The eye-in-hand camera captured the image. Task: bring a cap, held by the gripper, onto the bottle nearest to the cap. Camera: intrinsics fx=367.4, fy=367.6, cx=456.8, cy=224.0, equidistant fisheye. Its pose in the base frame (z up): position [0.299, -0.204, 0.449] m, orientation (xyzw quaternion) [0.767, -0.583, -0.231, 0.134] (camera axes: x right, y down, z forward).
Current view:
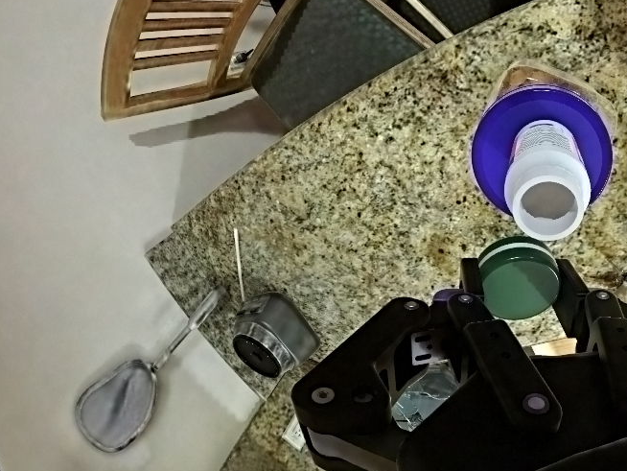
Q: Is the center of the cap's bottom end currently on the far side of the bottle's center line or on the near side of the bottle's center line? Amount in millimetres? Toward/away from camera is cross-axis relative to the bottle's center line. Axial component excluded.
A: Far side, 16.0 mm

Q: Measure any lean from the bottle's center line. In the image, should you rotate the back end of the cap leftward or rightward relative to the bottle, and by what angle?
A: Leftward, 11°

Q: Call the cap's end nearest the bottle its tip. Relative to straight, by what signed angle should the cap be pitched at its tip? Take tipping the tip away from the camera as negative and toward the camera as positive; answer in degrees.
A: -4°

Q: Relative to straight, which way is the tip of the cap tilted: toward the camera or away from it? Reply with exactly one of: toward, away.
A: toward

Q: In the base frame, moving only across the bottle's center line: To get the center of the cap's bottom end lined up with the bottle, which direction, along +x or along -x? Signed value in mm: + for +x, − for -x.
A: 19.6

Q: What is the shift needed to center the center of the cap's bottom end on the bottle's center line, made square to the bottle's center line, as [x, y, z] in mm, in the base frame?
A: [19.6, -9.9, 0.0]

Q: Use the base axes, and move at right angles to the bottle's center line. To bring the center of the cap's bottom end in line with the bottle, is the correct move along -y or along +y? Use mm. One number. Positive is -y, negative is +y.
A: 9.9

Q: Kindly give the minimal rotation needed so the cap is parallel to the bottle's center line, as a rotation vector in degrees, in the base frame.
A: [-12, 0, 0]

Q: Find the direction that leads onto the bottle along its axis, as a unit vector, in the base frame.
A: [0.00, 0.00, -1.00]

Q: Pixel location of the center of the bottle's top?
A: (548, 209)

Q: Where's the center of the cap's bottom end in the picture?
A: (515, 270)

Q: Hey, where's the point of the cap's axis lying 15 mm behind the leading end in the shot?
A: (519, 291)

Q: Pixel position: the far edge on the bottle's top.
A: (546, 240)

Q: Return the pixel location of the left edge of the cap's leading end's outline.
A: (474, 273)

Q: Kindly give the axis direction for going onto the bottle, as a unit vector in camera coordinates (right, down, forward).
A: [0.20, -0.48, 0.86]

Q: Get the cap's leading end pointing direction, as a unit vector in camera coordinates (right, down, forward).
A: [0.00, -0.53, 0.85]

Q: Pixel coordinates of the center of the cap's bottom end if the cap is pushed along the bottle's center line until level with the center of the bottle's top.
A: (519, 235)

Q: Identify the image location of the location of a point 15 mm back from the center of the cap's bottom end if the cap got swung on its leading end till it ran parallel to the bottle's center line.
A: (512, 290)

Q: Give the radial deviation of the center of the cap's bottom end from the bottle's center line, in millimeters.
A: 22.0 mm
